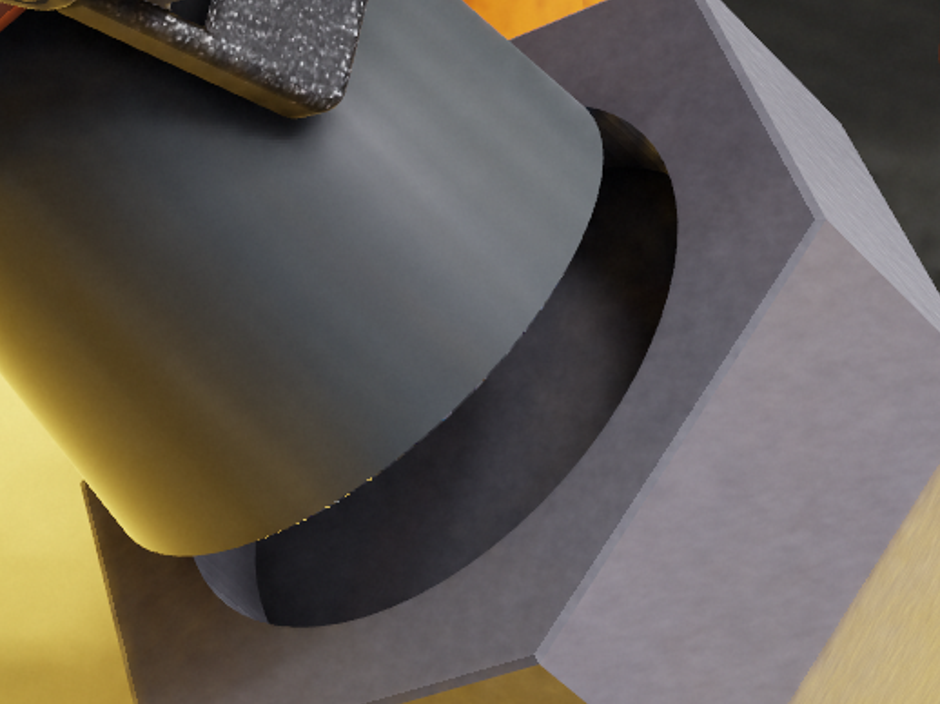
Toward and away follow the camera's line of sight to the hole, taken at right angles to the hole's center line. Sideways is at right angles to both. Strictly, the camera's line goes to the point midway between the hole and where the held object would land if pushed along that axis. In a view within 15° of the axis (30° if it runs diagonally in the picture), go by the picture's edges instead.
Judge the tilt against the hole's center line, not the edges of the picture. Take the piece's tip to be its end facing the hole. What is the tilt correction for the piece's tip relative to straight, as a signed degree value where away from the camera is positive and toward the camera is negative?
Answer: +8°

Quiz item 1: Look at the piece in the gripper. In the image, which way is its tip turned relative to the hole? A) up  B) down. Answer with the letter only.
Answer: B

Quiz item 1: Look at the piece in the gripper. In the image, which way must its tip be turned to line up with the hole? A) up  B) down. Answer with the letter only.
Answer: A

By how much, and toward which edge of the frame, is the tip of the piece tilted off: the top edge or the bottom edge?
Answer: 5° toward the bottom edge

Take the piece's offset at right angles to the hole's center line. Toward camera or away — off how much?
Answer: 3.5 mm away from the camera.

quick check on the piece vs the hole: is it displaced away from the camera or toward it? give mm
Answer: away from the camera, 3.5 mm

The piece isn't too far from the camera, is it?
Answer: Yes, it is.

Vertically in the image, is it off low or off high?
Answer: Low
